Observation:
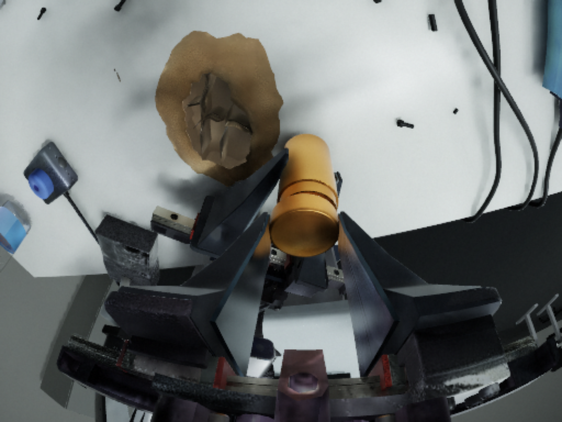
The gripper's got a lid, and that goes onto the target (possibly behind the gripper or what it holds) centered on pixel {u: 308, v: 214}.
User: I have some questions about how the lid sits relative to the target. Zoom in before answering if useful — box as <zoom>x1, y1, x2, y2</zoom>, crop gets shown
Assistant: <zoom>230, 160, 340, 270</zoom>
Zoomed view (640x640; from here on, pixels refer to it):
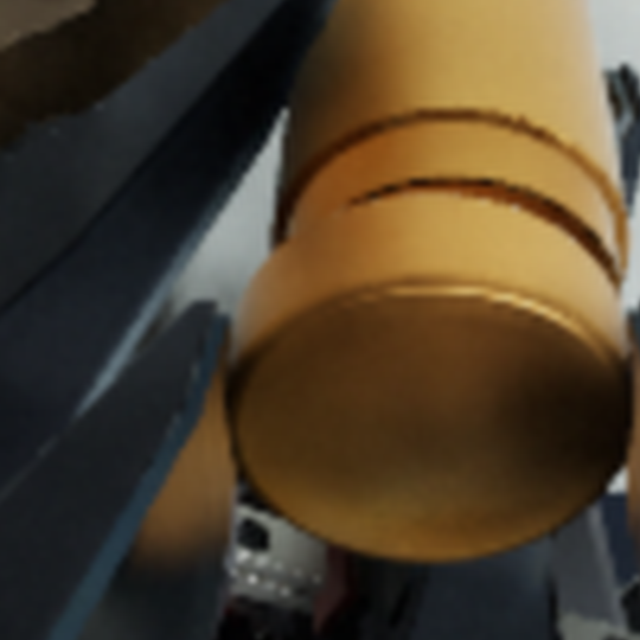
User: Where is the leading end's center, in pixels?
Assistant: [429, 349]
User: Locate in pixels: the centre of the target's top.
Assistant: [451, 311]
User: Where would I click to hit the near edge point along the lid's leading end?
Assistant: [426, 191]
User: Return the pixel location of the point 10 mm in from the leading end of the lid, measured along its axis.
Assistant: [430, 435]
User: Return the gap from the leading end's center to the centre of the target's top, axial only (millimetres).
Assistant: 6.3
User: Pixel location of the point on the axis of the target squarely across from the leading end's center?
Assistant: [452, 362]
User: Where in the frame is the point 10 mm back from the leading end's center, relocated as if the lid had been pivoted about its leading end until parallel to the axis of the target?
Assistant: [429, 437]
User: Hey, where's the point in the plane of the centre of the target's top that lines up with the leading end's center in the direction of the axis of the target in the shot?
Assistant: [429, 299]
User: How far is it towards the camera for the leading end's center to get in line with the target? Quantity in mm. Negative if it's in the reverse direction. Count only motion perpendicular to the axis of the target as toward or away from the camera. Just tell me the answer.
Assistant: -1.5
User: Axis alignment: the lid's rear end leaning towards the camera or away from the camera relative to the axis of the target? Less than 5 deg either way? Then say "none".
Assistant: none
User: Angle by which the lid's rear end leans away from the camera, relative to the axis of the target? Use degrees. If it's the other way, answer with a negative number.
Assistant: -2
